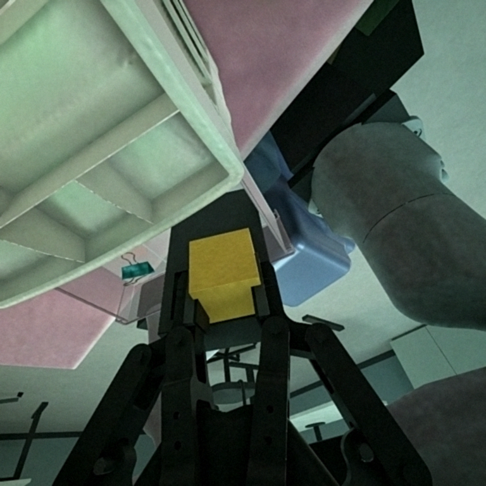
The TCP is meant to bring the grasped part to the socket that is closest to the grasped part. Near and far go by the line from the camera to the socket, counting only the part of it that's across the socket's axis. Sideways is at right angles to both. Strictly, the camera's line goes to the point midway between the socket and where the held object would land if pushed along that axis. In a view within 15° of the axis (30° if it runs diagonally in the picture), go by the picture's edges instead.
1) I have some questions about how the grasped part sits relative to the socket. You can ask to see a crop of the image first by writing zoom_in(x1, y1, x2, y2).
zoom_in(120, 210, 350, 440)
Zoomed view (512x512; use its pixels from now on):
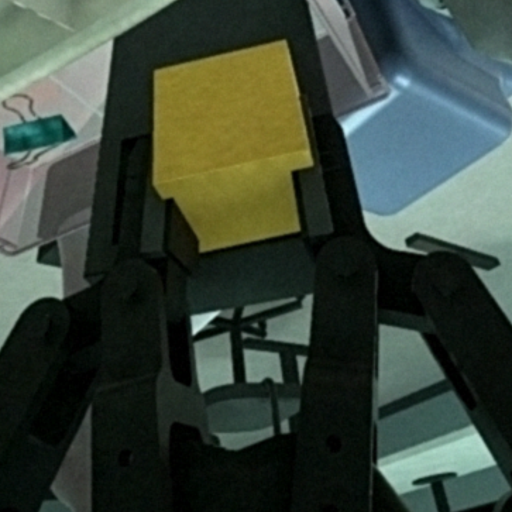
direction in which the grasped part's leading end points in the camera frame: [0.19, 0.65, 0.73]
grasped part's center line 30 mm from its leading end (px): (229, 119)

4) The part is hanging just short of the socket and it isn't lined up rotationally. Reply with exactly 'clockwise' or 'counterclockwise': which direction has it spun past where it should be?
counterclockwise
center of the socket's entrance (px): (175, 177)

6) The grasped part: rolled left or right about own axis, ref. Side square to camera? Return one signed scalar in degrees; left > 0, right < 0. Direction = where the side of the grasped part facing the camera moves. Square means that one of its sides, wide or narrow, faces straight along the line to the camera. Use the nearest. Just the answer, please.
+12.6

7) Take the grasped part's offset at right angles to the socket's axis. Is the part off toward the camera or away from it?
toward

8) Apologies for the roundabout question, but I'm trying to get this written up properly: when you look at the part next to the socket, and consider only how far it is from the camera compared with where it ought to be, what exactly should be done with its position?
Move it farther from the camera

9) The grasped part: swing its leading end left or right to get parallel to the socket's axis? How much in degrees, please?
right, 0.1°

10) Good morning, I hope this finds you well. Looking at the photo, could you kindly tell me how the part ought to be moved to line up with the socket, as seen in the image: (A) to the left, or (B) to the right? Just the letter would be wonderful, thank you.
A

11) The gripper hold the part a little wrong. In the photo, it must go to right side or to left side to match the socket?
Left side
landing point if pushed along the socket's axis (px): (257, 186)
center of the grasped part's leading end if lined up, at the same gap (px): (173, 172)
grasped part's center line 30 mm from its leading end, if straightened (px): (229, 118)
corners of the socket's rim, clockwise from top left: (121, 139), (232, 116), (239, 221), (111, 245)
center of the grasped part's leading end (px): (255, 182)

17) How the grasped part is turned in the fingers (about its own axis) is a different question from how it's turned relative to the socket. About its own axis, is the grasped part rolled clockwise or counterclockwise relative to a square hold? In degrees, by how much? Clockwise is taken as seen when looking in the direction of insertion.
counterclockwise, 5.9°
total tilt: 0.2°
